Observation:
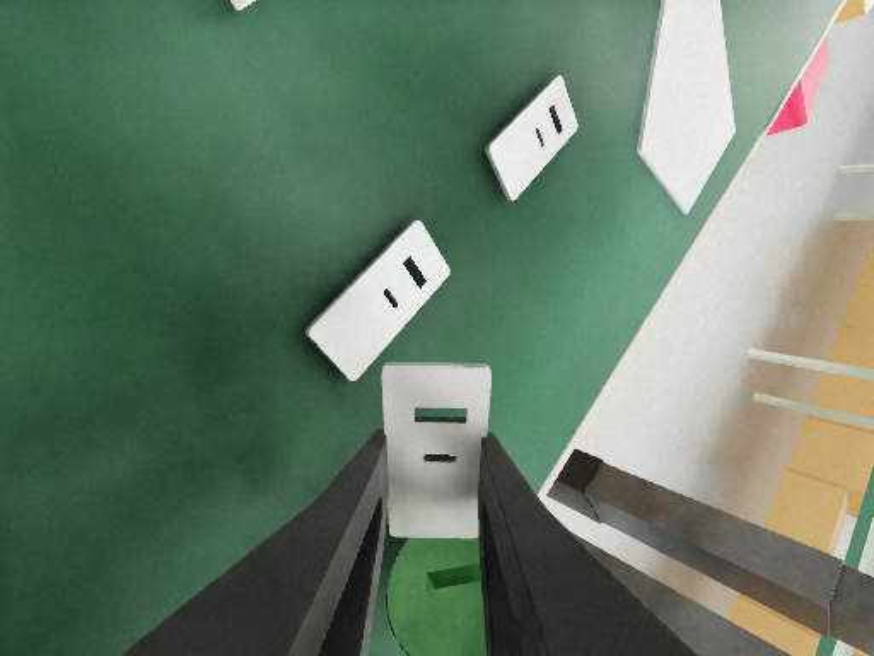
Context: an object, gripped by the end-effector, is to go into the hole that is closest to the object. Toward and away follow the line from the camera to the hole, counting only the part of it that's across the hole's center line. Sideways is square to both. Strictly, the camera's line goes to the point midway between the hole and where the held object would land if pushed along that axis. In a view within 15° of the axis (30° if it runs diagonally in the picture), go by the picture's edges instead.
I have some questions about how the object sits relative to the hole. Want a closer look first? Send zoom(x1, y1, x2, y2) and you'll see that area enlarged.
zoom(210, 310, 550, 650)
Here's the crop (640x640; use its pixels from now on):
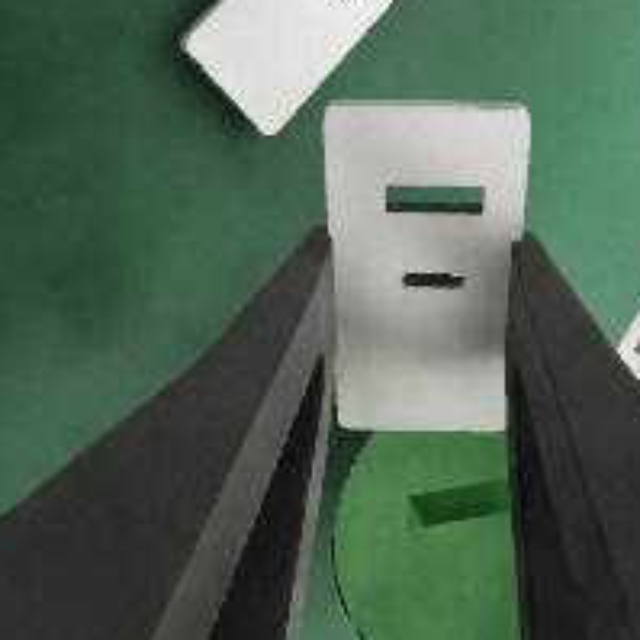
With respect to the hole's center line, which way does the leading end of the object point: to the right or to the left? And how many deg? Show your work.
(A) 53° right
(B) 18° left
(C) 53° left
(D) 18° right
Leading end at [422, 423]
50 mm back along its center line: [427, 111]
If it were straight, that would be at [278, 137]
The difference has a component of 143.5 px to the right
At about 9.14 px/mm, that's 143.5 / 9.14 = 15.7 mm
Its rear end leans asin(15.7 / 50) = 18° that way, so its leading end points to the left
Final answer: B
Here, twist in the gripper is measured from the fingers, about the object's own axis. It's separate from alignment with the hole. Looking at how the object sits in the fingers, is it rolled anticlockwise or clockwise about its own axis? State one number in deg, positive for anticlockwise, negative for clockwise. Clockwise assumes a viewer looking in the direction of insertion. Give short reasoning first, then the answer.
Across its leading end, its midline runs from [339, 422] to [505, 425]
Square in the fingers, that would run from [339, 421] to [505, 426]
So it's rolled about 1° anticlockwise
Final answer: 1
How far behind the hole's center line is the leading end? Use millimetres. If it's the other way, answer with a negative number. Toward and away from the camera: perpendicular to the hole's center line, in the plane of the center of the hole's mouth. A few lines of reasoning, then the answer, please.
Leading end at [422, 423], hole at [491, 497]
Gap along the axis ≈ 17.9 mm
Pushed straight in, it lands at [461, 501]
Its miss has a component of 11.9 px away from the viewer
Scale that way ≈ 6.2 px/mm
Offset = 11.9 / 6.2 = 1.9 mm
Final answer: 1.9
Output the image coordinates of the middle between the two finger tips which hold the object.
[422, 265]
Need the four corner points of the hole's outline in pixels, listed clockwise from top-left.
[408, 496], [577, 465], [582, 498], [406, 530]
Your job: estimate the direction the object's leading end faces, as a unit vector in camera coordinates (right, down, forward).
[-0.01, 0.89, 0.46]
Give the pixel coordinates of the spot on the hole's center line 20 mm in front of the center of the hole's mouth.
[449, 408]
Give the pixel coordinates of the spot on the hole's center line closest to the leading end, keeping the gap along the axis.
[454, 418]
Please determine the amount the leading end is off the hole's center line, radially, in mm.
4.5 mm
